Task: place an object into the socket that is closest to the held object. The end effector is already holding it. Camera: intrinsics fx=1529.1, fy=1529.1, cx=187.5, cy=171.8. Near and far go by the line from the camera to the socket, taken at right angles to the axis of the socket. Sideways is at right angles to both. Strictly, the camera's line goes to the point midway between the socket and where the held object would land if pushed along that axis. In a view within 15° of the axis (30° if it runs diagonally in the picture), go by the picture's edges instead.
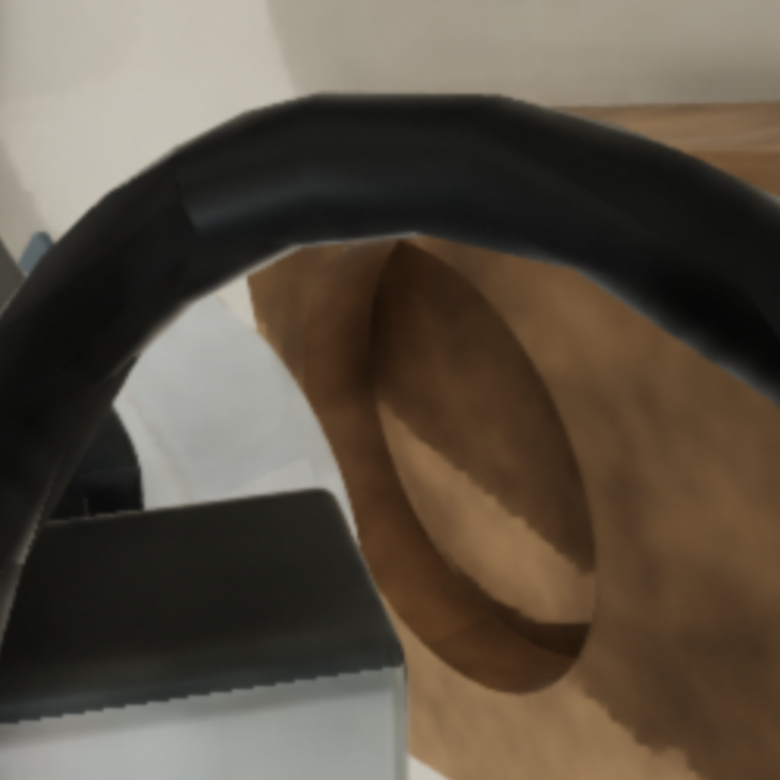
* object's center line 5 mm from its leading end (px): (185, 496)
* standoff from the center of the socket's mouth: 33 mm
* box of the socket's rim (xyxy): [303, 237, 596, 694]

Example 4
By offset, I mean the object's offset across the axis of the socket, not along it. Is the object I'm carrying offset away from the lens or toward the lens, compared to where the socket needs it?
It's offset toward the lens.

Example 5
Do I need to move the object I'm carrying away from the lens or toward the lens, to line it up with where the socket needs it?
I need to move it away from the lens.
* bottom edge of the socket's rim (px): (524, 694)

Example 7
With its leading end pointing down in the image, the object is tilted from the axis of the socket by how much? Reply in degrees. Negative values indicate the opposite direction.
-4

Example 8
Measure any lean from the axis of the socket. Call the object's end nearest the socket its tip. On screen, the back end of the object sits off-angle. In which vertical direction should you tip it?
Up
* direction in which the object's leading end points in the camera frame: [0.80, -0.26, 0.53]
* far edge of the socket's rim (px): (331, 498)

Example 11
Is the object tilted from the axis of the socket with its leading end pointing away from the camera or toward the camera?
away

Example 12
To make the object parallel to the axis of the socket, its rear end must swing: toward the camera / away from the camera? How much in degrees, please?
away, 6°
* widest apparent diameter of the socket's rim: 485 px
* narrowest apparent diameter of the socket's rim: 242 px
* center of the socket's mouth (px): (431, 464)
